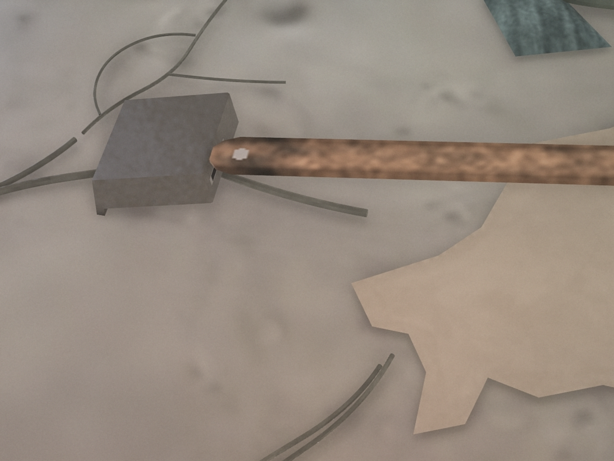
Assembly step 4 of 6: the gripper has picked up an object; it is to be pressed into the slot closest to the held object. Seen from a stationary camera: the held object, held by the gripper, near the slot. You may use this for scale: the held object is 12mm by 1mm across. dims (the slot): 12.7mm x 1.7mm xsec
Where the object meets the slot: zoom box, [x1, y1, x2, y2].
[130, 40, 370, 280]
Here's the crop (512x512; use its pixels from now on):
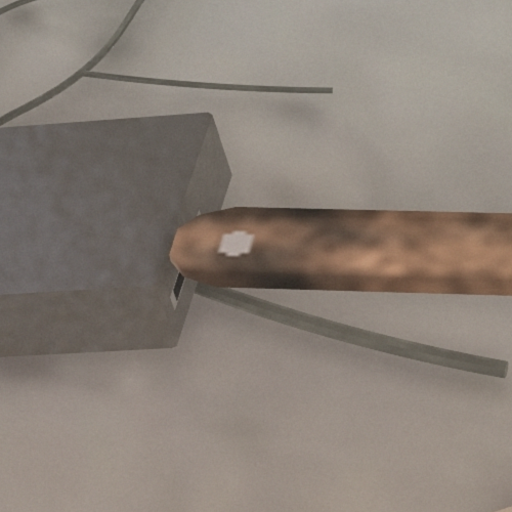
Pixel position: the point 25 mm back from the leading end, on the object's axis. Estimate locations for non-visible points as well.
(393, 250)
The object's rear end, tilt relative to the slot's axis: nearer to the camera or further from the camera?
further
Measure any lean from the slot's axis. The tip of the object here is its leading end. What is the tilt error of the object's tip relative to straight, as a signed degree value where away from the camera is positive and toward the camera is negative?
-4°
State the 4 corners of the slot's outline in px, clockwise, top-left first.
(197, 218), (200, 229), (177, 301), (173, 290)
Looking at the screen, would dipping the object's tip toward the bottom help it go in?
Yes
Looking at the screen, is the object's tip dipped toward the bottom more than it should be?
No
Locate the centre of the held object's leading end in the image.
(174, 245)
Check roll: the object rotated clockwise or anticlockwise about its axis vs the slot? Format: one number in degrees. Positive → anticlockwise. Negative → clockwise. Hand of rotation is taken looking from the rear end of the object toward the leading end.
3
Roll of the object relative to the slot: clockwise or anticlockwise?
anticlockwise
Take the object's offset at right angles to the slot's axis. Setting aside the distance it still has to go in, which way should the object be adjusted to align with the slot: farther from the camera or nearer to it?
Farther
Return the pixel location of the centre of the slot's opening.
(187, 259)
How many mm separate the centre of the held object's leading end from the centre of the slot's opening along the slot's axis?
2.0 mm
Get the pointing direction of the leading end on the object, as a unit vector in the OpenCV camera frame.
[-0.98, -0.04, 0.21]
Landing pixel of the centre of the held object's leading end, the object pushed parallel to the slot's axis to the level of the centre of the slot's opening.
(156, 246)
